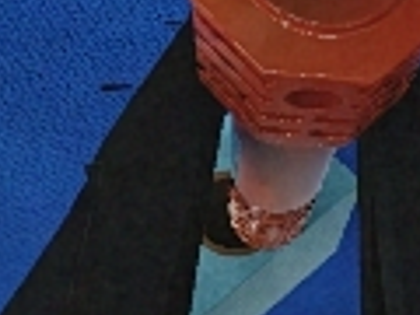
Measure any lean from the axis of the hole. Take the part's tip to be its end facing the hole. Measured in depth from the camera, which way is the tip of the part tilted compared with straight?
Away from the camera
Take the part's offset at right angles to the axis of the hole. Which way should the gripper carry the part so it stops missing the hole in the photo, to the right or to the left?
It should carry it to the left.
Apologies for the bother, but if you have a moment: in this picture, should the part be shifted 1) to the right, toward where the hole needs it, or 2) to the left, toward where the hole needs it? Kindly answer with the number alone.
2
